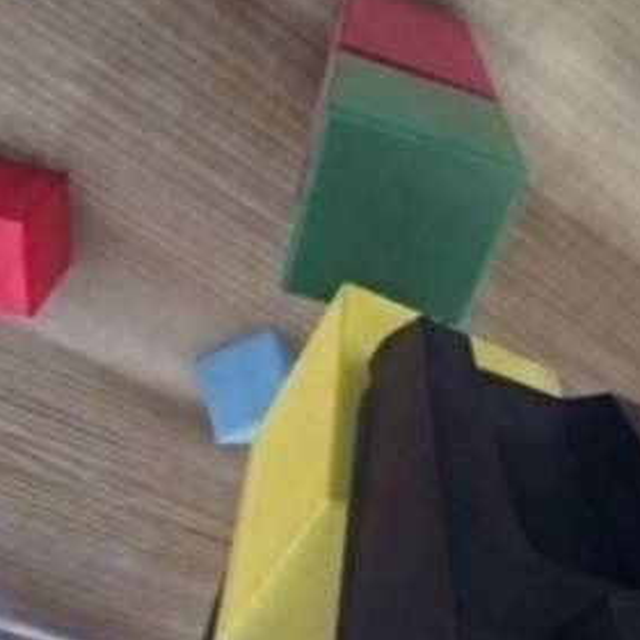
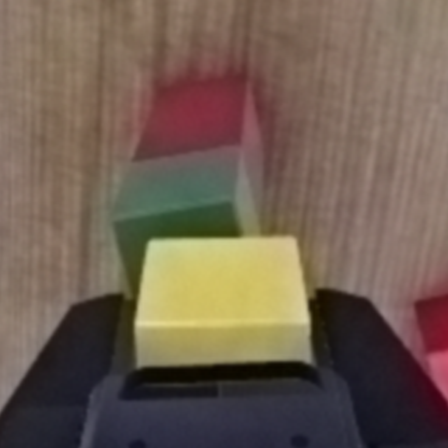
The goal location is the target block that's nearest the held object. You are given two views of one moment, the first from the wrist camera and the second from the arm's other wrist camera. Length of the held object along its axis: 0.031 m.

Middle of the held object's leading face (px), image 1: (398, 405)
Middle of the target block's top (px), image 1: (398, 236)
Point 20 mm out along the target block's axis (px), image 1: (400, 311)
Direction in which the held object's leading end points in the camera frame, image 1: [-0.01, -0.68, 0.73]
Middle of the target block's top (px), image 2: (184, 264)
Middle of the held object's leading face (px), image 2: (223, 303)
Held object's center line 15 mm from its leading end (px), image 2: (224, 347)
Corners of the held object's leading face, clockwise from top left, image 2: (147, 238), (295, 234), (297, 367), (154, 370)
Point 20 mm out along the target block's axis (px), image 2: (174, 315)
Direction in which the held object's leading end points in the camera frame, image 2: [0.02, -0.21, 0.98]
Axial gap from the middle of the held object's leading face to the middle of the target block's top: 23.9 mm
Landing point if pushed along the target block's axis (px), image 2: (230, 244)
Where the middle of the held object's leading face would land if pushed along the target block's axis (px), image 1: (396, 305)
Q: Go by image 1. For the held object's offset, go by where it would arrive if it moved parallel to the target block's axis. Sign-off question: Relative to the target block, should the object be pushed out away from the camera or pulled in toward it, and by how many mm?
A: In toward the camera, 11.6 mm
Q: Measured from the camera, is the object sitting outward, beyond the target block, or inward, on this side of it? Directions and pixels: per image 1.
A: Outward
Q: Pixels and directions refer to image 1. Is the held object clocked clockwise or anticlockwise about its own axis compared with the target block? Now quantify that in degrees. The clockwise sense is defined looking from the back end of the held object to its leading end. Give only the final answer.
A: Clockwise, 11 degrees
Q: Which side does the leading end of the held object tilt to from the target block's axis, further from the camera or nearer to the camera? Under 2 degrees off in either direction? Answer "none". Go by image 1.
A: Nearer
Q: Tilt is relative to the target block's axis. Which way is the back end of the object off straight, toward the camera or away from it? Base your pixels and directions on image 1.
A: Away from the camera, by 4°.
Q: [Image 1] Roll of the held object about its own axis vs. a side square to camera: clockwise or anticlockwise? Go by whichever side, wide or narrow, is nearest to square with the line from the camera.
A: Clockwise
